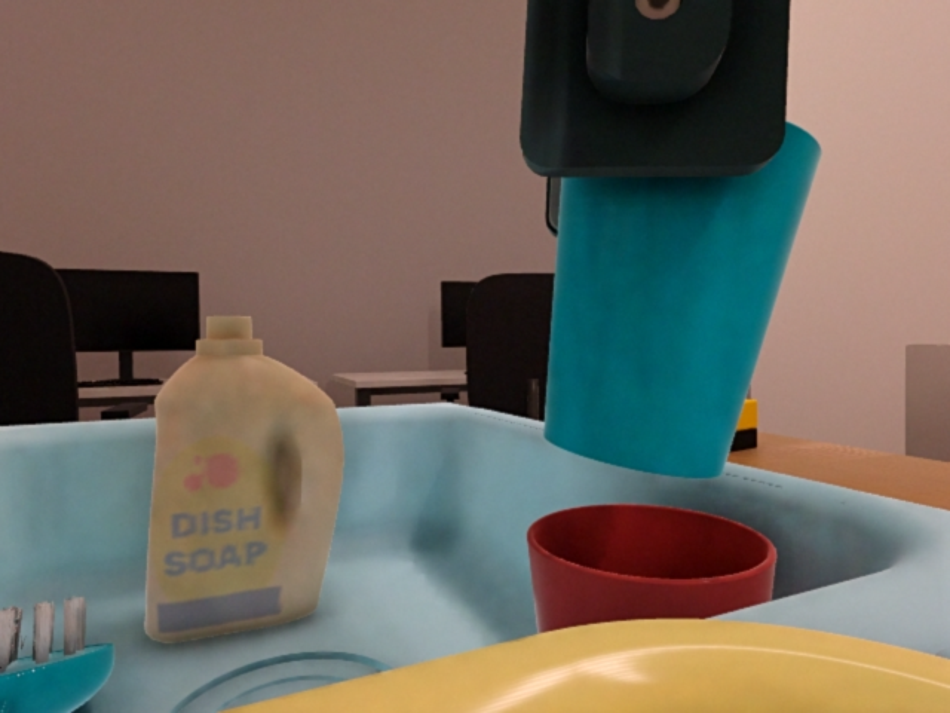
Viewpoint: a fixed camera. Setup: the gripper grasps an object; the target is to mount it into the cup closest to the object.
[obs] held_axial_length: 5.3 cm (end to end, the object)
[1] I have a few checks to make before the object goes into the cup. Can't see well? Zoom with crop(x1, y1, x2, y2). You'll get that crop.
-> crop(370, 133, 950, 713)
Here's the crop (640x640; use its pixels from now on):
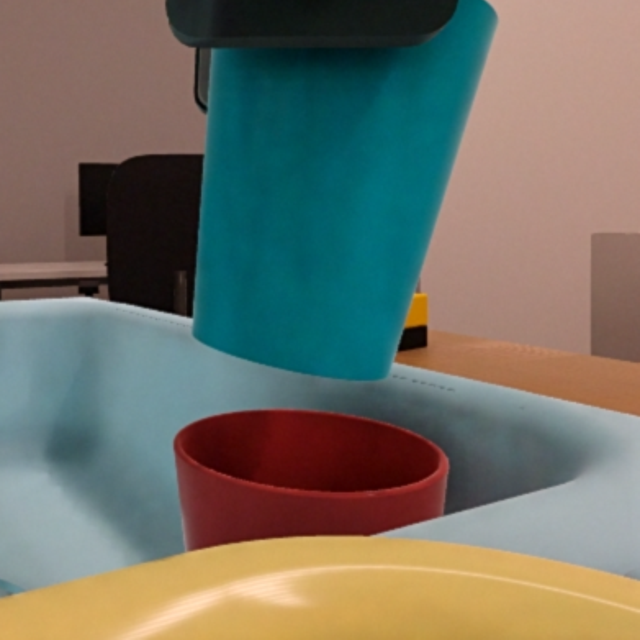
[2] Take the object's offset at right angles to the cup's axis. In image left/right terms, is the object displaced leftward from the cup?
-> Yes
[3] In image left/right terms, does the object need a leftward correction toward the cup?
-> No
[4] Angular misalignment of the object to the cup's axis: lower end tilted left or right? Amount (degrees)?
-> left, 10.3 degrees
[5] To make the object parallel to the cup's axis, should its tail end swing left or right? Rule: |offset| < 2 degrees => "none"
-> left
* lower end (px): (286,352)
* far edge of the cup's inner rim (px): (301,411)
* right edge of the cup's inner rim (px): (437,452)
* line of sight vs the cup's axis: 72.6 degrees
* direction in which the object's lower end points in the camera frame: [-0.16, 0.98, 0.05]
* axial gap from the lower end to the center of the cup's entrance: 14.6 mm
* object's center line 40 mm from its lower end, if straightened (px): (284,102)
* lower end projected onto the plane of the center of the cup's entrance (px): (287,442)
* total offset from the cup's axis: 2.5 mm
